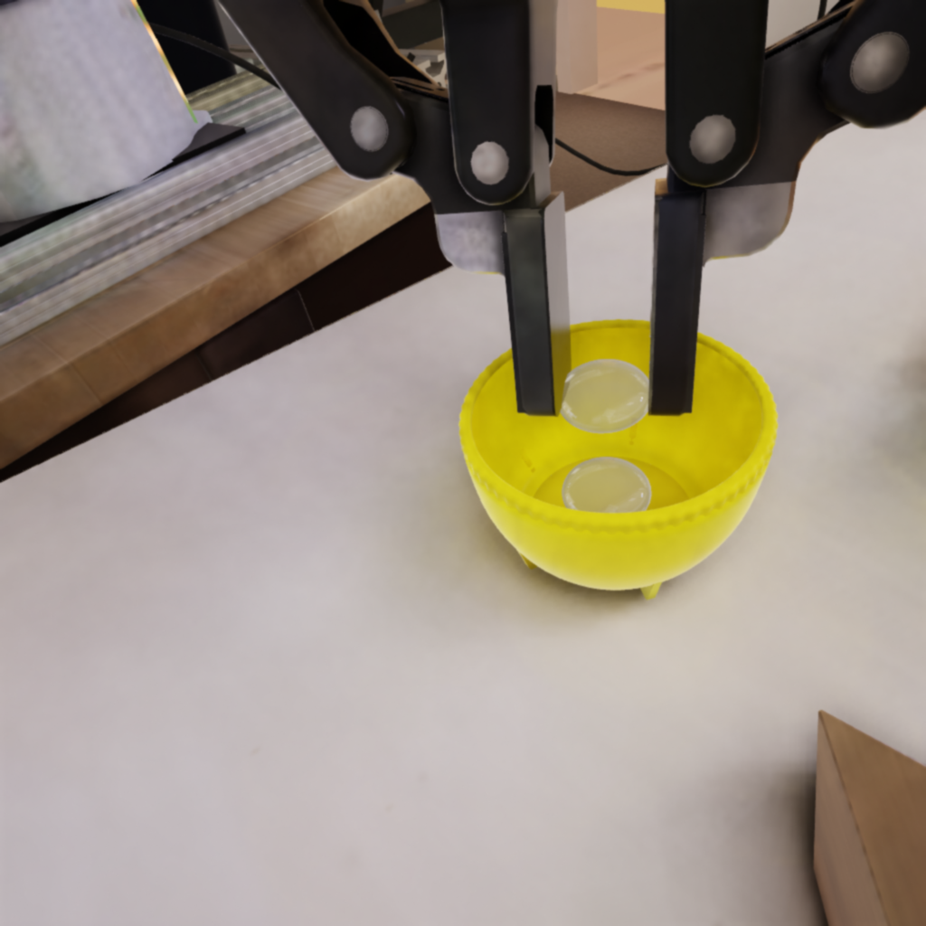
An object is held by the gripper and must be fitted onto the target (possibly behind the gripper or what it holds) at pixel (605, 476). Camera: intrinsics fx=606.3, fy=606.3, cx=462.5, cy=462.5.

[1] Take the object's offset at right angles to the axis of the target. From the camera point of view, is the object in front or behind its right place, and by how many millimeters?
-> Behind, 1.6 mm
